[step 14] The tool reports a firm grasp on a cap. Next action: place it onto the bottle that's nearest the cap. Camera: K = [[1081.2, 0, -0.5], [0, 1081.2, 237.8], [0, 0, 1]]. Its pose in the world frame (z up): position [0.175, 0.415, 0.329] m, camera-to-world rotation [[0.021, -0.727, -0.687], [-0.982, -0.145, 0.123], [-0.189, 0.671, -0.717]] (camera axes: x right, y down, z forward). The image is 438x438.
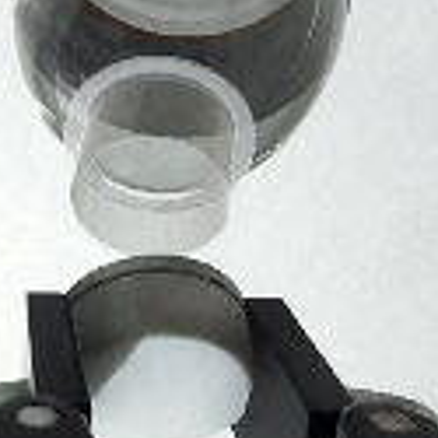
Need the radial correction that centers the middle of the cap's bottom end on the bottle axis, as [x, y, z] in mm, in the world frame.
[14.9, 2.9, 0.0]

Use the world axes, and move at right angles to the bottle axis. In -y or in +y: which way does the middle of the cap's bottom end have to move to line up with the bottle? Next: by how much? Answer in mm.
3 mm +y

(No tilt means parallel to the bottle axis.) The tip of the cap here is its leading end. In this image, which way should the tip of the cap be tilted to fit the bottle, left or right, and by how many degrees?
Right, 10 degrees

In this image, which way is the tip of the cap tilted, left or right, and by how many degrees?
Left, 10 degrees

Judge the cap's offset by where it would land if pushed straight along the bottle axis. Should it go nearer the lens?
Yes

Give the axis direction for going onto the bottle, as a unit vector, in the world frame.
[0.00, 0.00, -1.00]

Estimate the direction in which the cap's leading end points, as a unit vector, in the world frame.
[0.00, 0.17, -0.98]

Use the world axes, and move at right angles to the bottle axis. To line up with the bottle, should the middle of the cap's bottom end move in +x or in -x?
+x

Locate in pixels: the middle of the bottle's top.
(157, 142)

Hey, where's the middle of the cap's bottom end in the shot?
(150, 322)

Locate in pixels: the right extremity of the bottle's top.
(254, 153)

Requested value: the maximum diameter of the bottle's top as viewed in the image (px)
193

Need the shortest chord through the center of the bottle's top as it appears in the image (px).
152

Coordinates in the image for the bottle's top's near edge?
(167, 61)

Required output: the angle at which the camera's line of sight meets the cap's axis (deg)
48

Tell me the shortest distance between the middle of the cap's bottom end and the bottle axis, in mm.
15
